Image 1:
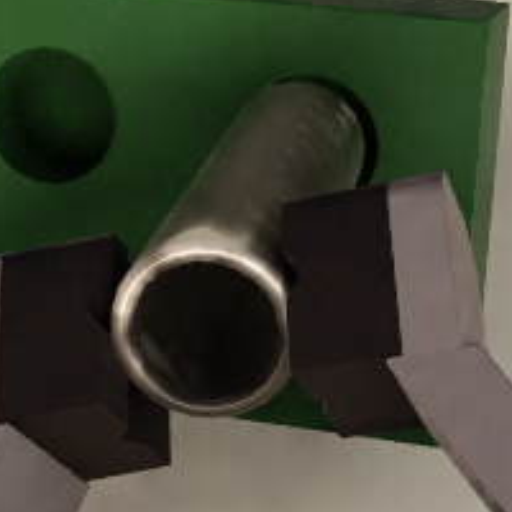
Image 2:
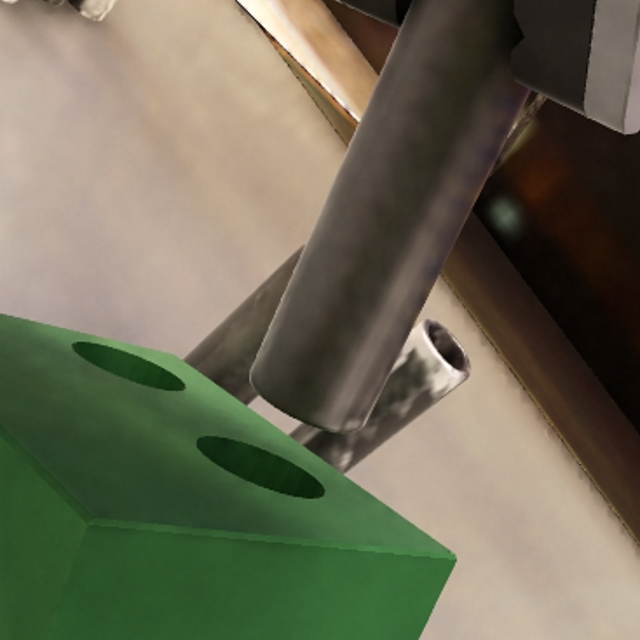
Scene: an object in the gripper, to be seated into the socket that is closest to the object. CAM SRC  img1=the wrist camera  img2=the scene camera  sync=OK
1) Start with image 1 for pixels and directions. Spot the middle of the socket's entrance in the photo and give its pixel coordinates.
[308, 144]
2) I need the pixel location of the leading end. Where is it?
[298, 145]
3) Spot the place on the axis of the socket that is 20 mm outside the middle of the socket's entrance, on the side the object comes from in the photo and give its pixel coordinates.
[268, 175]
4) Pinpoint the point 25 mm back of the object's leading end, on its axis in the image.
[269, 204]
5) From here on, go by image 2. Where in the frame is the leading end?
[304, 403]
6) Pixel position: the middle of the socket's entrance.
[261, 466]
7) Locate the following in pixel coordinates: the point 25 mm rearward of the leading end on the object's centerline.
[386, 228]
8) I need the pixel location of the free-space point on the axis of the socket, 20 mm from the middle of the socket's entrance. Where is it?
[318, 329]
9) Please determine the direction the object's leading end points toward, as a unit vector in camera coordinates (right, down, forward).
[-0.40, 0.82, 0.41]
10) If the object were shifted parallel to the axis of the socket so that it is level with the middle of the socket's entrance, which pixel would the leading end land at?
[276, 471]
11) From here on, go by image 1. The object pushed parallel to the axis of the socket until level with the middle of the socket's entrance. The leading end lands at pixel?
[317, 131]
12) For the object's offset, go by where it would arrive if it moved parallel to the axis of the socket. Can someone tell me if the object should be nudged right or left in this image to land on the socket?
It should be nudged left.
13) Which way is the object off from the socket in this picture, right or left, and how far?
Right, 1 mm
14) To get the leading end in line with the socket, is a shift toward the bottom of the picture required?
yes
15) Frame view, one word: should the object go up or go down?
down
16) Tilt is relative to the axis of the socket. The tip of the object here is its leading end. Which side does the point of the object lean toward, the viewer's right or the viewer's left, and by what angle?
The viewer's left, 7°
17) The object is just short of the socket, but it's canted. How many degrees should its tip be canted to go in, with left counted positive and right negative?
-7°
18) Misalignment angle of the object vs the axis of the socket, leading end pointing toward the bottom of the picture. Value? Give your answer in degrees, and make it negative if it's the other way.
-4
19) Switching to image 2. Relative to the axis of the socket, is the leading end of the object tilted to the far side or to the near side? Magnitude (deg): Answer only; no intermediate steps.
8 degrees to the far side
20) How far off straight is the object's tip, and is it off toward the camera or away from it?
8°, away from the camera
